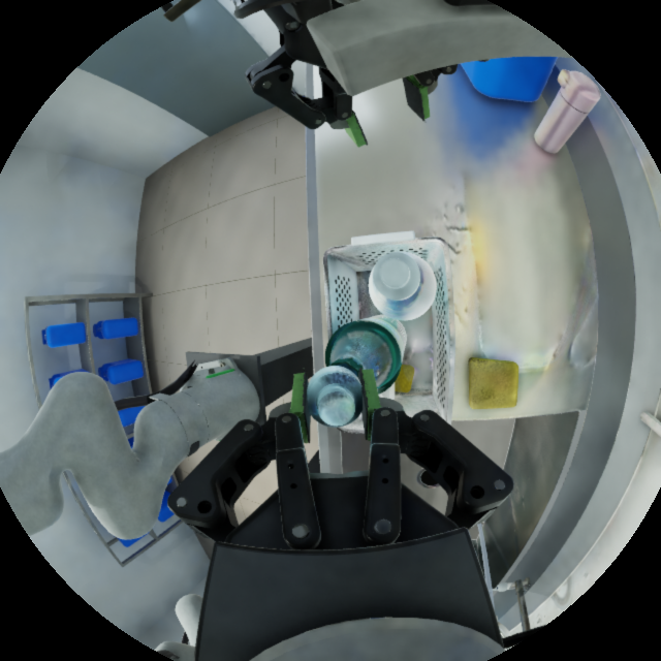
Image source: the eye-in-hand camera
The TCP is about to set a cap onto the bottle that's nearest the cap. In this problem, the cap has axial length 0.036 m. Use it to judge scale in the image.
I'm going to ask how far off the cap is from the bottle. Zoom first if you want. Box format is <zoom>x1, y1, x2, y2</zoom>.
<zoom>270, 330, 400, 460</zoom>
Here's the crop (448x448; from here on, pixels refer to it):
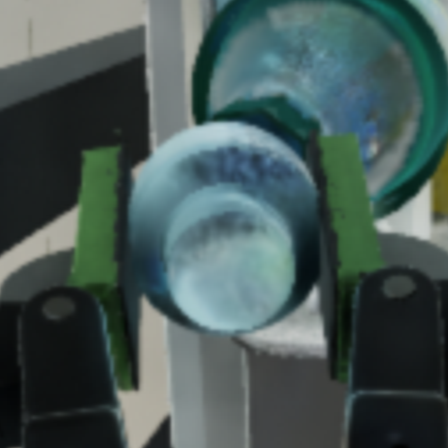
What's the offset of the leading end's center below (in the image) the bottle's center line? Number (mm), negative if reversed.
-0.7
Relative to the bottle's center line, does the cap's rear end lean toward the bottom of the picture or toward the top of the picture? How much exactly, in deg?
5° up
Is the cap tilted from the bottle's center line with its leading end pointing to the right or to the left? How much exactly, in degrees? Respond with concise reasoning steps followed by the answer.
Leading end at [223, 213]
30 mm back along its center line: [229, 262]
If it were straight, that would be at [163, 275]
The difference has a component of 62.4 px to the right
At about 6.19 px/mm, that's 62.4 / 6.19 = 10.1 mm
Its rear end leans asin(10.1 / 30) = 20° that way, so its leading end points to the left
Answer: 20° left
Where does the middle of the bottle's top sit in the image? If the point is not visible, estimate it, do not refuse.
[249, 171]
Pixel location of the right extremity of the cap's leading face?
[316, 214]
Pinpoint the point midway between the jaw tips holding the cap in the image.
[223, 181]
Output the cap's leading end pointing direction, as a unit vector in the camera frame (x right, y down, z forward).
[-0.01, -0.01, 1.00]
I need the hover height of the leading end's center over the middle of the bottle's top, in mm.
28.8
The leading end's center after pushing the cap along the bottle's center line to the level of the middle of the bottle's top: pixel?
[264, 170]
